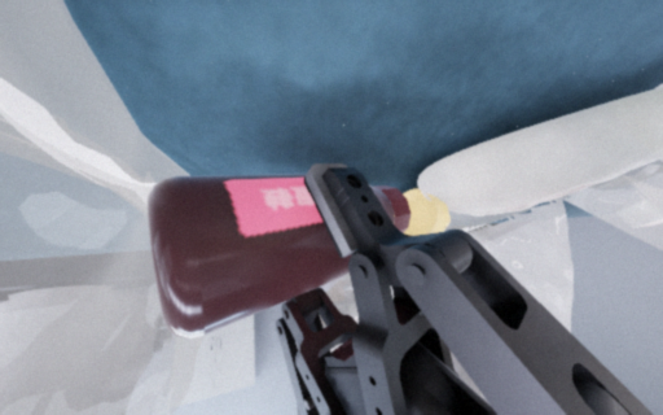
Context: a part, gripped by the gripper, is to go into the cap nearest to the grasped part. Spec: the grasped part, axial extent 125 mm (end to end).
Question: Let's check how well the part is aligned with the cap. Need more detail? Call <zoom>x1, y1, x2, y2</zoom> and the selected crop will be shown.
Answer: <zoom>200, 0, 530, 330</zoom>
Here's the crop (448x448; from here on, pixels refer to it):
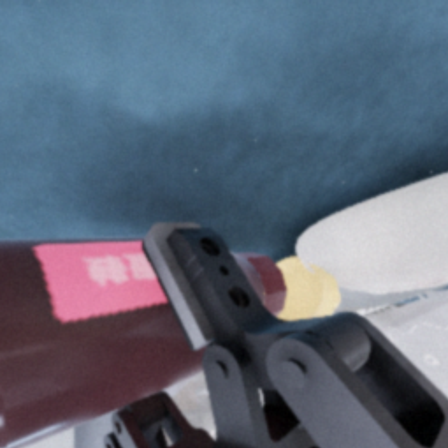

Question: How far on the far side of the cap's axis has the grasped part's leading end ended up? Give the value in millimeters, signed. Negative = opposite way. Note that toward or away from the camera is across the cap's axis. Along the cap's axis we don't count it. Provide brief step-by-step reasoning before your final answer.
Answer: Leading end at (254, 288), cap at (289, 291)
Gap along the axis ≈ 39.7 mm
Pushed straight in, it lands at (300, 296)
Its miss has a component of 12.1 px nearer to the camera
Scale that way ≈ 1.47 px/mm
Offset = 12.1 / 1.47 = 8.2 mm
Answer: -8.2

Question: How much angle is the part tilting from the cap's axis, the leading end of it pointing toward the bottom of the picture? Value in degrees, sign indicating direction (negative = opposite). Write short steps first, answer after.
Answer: Leading end at (254, 288)
50 mm back along its center line: (178, 304)
If it were straight, that would be at (172, 274)
The difference has a component of 28.0 px toward the bottom of the picture
At about 2.42 px/mm, that's 28.0 / 2.42 = 11.6 mm
Its tail end leans asin(11.6 / 50) = 13° that way, so its leading end points toward the top of the picture
Answer: -13

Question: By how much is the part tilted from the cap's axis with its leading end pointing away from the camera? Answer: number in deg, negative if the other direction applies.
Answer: 7
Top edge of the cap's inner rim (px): (295, 259)
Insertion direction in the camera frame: [0.83, 0.13, 0.54]
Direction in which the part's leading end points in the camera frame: [0.78, -0.12, 0.62]
